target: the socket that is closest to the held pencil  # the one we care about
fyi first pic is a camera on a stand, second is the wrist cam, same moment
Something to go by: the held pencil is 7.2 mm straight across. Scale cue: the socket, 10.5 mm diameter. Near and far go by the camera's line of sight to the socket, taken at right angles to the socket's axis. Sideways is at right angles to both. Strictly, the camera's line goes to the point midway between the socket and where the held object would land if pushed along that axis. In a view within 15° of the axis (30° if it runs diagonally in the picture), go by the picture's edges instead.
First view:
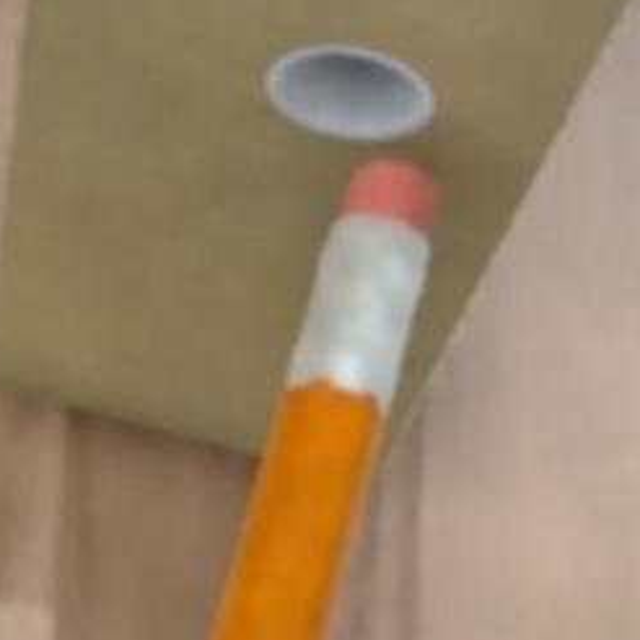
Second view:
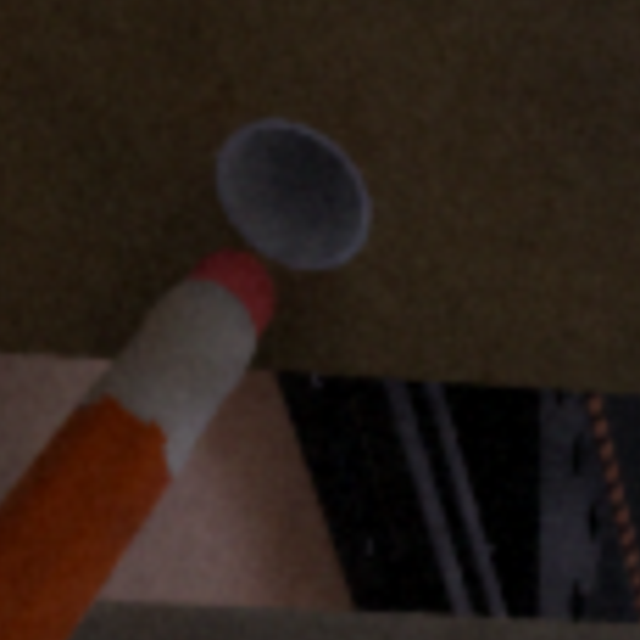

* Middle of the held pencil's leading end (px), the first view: (396, 179)
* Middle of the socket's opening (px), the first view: (349, 95)
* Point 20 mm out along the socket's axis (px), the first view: (288, 336)
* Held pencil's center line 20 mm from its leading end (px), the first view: (331, 416)
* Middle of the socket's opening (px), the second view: (291, 195)
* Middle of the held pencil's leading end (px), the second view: (239, 282)
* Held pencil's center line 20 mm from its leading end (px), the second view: (112, 458)
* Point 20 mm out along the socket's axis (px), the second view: (166, 364)
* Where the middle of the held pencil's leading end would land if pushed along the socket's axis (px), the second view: (259, 255)
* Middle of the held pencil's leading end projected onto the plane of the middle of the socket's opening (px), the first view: (406, 138)

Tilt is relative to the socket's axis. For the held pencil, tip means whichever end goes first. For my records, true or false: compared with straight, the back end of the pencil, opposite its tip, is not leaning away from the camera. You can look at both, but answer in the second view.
True

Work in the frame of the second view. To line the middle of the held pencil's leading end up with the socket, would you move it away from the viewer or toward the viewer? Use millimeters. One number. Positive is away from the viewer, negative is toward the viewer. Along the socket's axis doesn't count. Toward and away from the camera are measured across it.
-6

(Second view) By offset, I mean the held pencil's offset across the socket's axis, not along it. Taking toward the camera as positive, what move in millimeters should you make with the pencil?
6 mm
